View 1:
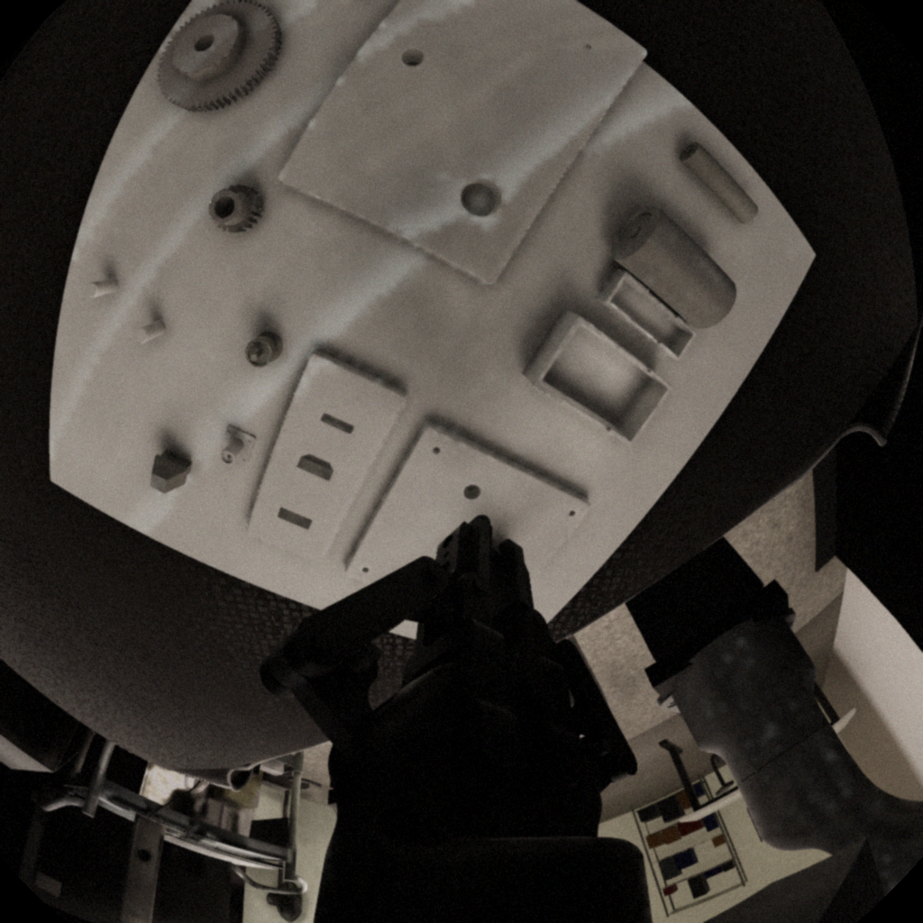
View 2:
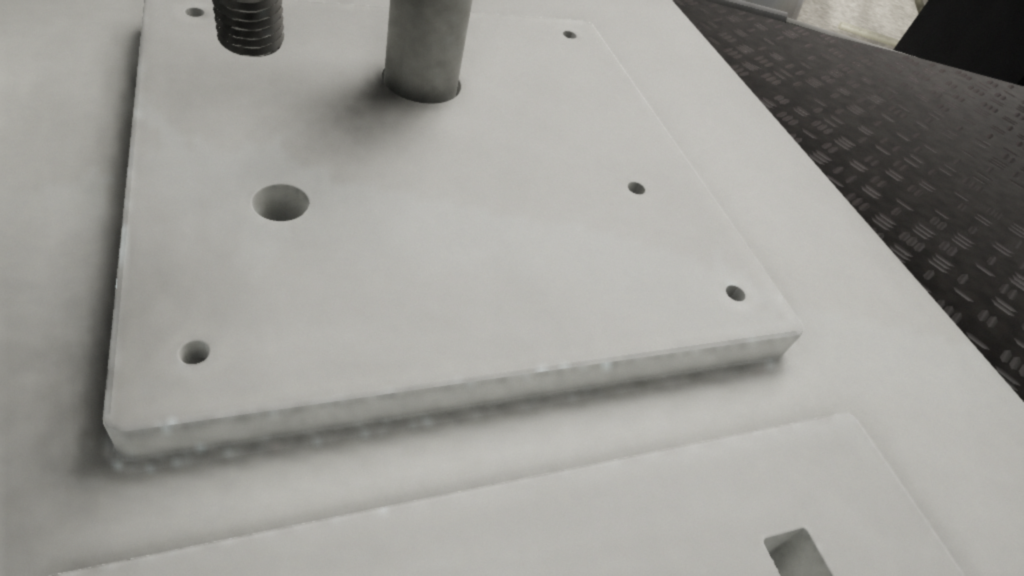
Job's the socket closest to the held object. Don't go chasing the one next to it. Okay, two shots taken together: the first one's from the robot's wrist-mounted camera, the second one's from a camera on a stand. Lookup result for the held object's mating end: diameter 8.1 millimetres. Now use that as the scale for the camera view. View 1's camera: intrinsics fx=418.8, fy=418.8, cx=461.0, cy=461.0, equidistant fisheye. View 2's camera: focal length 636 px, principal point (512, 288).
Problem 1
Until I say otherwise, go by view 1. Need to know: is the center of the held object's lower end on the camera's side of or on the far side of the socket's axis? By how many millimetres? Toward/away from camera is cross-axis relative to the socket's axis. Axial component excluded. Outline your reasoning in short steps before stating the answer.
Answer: View 1: leading end at (481, 521), socket at (472, 492)
View 2: leading end at (251, 39), socket at (280, 201)
Let g be the gap along the axis, d the offset away from view 1's camera, and s the offset to the right in view 1
s ≈ 0.9 mm
In view 1 it looks 14.6 mm out along the axis: 0.55 g + 0.83 d = 14.6
In view 2 it looks -2.3 mm across the axis (right is positive): 0.71 d - 0.7 s = -2.3
Solving: g = 30.1 mm, d = -2.4 mm
Final answer: 2.4 mm to the camera's side

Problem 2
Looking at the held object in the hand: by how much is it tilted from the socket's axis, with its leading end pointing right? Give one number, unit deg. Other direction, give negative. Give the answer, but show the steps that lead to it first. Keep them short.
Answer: Leading end at (481, 521)
10 mm back along its center line: (482, 533)
If it were straight, that would be at (484, 534)
The difference has a component of 1.9 px left
At about 2.2 px/mm, that's 1.9 / 2.2 = 0.9 mm
Its tail end leans asin(0.9 / 10) = 5° that way, so its leading end points right
Final answer: 5

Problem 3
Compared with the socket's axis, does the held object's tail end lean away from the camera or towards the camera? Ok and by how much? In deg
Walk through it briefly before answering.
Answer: If it were straight, the held object would be seen about 38° from end-on
It's seen about 33° from end-on
Its tail end leans 38 - 33 = 5° towards the camera, so its leading end points away from the camera
Final answer: 5° towards
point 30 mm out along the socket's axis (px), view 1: (480, 526)
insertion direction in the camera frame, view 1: [-0.11, -0.48, 0.87]
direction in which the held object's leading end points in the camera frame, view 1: [0.00, -0.41, 0.91]
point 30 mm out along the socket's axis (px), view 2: (269, 35)
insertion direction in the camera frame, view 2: [-0.22, 0.64, 0.73]
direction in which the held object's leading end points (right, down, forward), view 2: [-0.24, 0.54, 0.80]
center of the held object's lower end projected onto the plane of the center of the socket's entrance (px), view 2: (266, 205)
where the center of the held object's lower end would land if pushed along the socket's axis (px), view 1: (473, 488)

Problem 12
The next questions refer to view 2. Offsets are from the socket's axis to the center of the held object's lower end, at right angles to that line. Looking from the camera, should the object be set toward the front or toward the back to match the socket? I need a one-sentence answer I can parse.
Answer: It should be set toward the back.

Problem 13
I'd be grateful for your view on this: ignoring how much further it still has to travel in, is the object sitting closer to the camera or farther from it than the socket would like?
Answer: closer

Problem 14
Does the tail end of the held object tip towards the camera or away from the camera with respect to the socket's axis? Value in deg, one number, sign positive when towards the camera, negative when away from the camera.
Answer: 7

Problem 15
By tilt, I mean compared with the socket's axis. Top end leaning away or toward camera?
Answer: toward
